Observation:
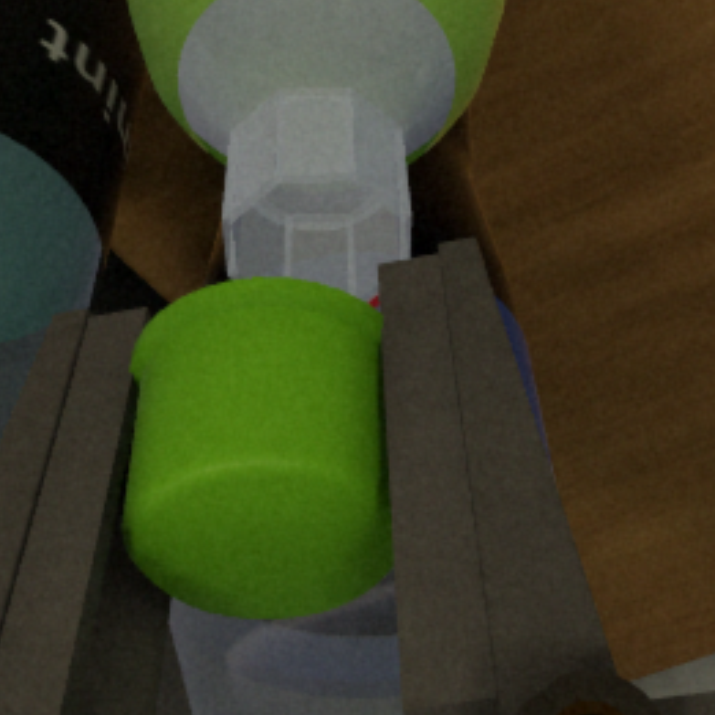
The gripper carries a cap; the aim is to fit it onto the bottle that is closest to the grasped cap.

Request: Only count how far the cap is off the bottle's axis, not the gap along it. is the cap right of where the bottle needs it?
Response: no
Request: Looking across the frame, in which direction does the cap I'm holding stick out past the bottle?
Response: To the left.
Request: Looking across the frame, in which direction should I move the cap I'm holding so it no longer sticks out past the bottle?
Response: To the right.
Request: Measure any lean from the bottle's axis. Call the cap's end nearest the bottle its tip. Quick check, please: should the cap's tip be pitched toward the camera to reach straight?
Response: No
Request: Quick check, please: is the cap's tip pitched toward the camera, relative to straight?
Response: Yes
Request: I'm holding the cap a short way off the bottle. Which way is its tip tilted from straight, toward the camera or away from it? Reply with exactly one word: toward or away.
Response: toward
